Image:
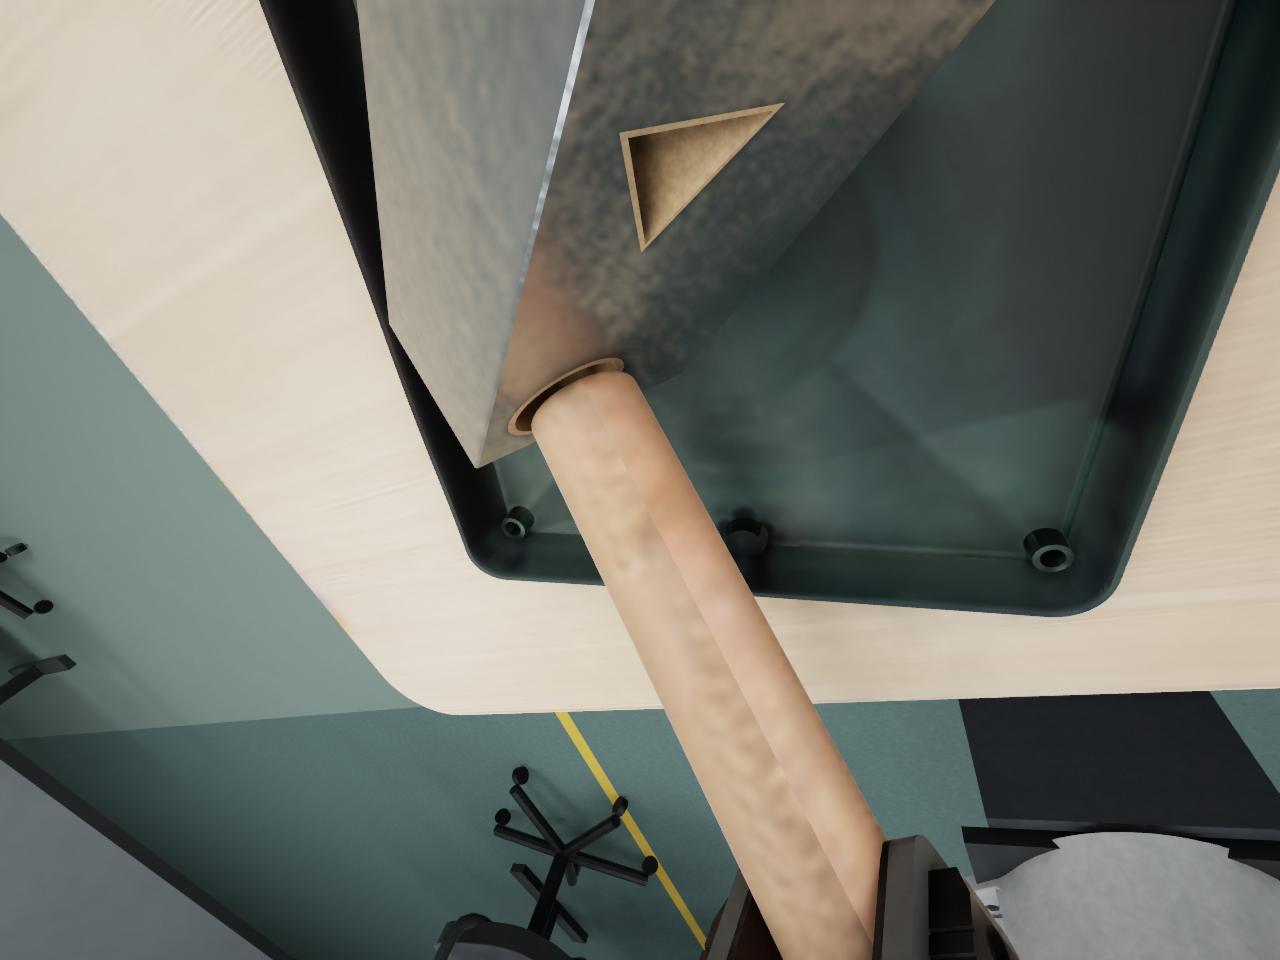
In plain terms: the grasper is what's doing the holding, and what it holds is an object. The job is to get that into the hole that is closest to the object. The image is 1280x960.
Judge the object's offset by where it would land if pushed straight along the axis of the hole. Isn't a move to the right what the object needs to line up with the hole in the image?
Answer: No
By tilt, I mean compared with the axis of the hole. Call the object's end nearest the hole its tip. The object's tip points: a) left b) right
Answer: b
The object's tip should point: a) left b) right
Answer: a
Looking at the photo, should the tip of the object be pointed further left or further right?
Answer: It should be pointed further left.
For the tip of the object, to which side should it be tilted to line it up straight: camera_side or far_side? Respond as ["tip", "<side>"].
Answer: ["tip", "camera_side"]
